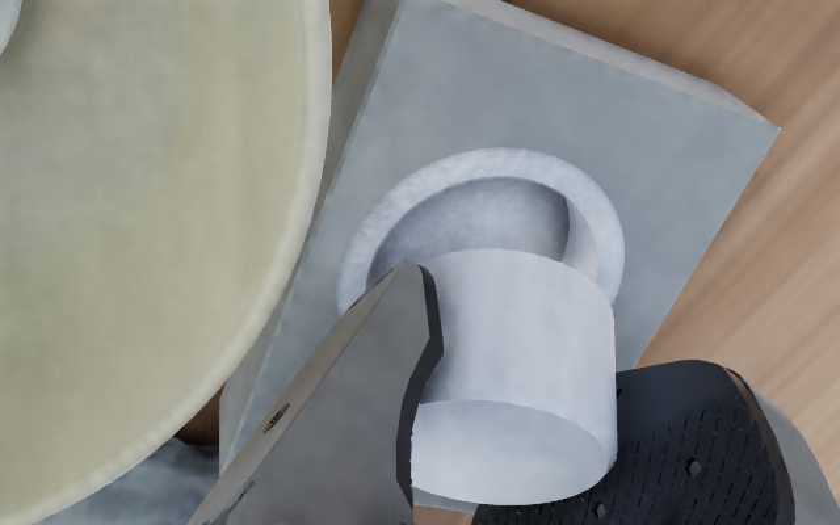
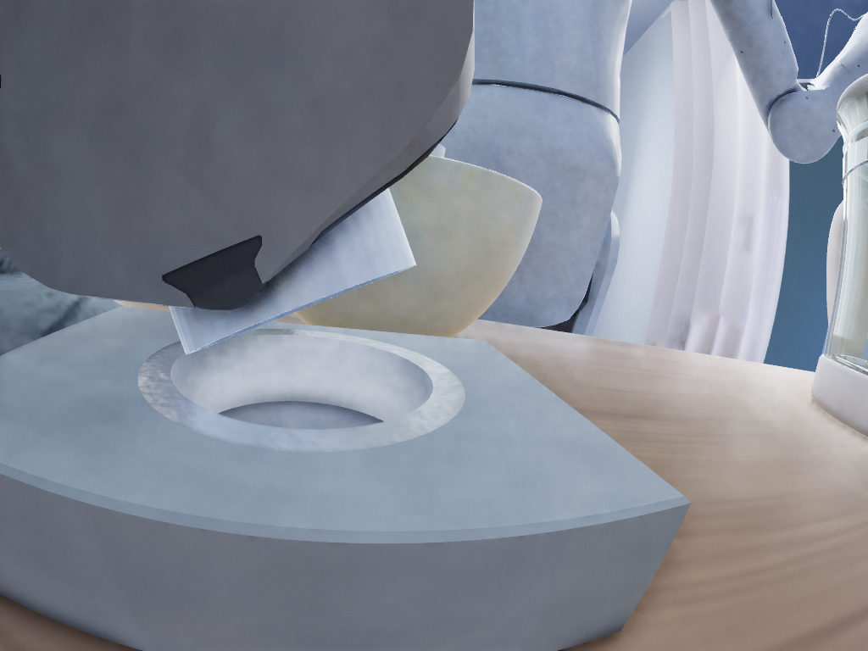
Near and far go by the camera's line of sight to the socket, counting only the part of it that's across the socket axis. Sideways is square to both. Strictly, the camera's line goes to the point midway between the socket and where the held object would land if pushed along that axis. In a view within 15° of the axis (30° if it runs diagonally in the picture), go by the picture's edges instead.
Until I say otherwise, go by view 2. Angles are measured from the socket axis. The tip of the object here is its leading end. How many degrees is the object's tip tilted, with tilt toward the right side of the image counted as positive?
25°

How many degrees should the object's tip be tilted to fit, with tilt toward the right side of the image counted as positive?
-25°

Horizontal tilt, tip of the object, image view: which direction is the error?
Right

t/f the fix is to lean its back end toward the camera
true

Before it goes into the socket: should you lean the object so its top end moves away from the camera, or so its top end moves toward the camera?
toward

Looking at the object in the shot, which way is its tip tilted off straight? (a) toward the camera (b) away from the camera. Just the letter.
a

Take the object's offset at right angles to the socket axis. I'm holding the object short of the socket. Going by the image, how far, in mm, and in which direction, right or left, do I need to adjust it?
0.8 mm, right

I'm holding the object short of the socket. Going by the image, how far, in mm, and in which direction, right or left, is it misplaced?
0.8 mm, left

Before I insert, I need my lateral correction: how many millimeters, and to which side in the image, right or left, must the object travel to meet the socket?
0.8 mm, right
